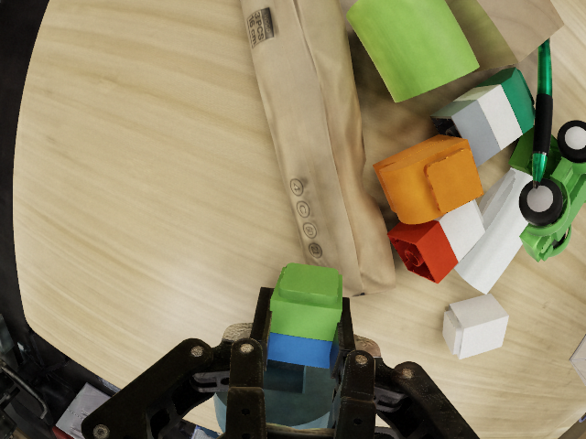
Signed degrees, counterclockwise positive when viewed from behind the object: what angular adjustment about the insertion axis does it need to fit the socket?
+5
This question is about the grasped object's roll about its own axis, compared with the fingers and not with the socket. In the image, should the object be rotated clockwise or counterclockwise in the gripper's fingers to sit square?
counterclockwise
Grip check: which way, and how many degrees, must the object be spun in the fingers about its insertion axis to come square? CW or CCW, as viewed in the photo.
CCW 5°
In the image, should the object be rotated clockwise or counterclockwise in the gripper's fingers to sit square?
counterclockwise
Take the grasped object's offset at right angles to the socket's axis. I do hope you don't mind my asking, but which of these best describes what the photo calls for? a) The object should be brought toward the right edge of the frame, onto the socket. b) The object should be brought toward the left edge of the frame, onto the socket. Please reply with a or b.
b
